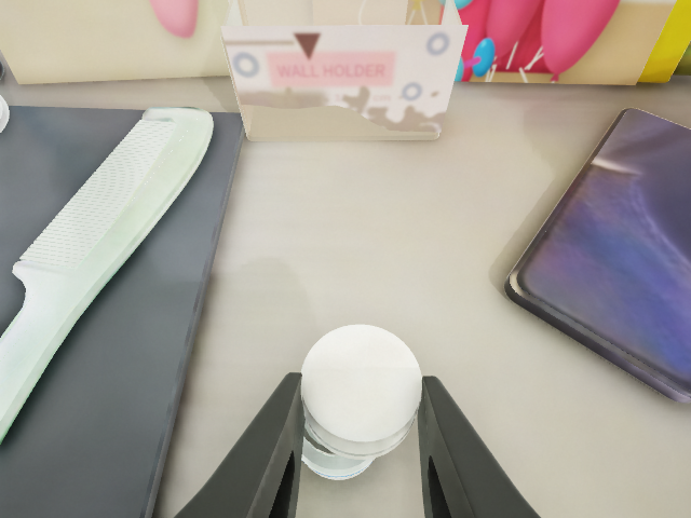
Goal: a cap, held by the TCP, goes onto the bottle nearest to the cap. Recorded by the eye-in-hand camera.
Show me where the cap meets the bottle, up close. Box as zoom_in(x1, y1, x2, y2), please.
zoom_in(270, 318, 470, 518)
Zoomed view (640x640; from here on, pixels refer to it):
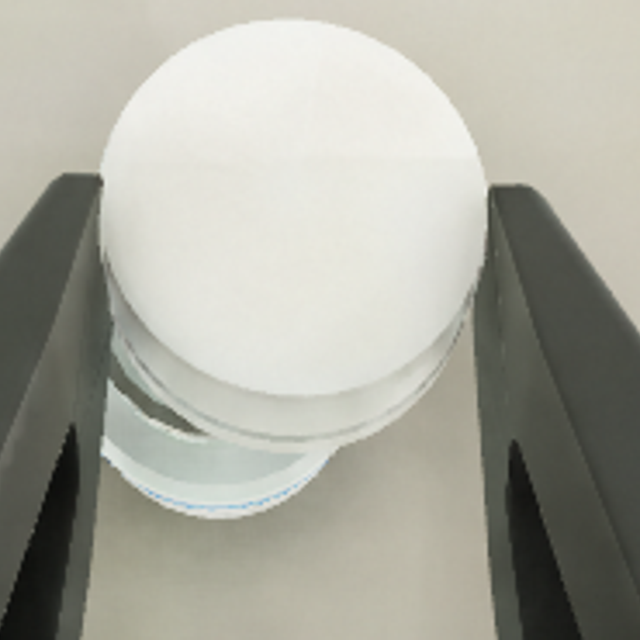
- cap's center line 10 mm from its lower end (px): [291, 199]
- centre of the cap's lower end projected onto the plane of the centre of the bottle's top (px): [283, 274]
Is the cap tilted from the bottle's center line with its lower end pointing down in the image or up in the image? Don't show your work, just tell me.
down
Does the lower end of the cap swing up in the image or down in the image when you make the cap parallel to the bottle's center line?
up
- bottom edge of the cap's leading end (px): [291, 452]
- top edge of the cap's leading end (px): [282, 85]
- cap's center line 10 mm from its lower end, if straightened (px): [291, 217]
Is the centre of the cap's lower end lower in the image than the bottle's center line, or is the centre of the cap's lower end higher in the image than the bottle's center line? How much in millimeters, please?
1.2 mm higher
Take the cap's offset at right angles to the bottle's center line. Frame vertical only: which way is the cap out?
Toward the top
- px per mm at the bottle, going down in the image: 13.1
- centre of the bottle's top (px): [216, 290]
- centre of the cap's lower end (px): [286, 251]
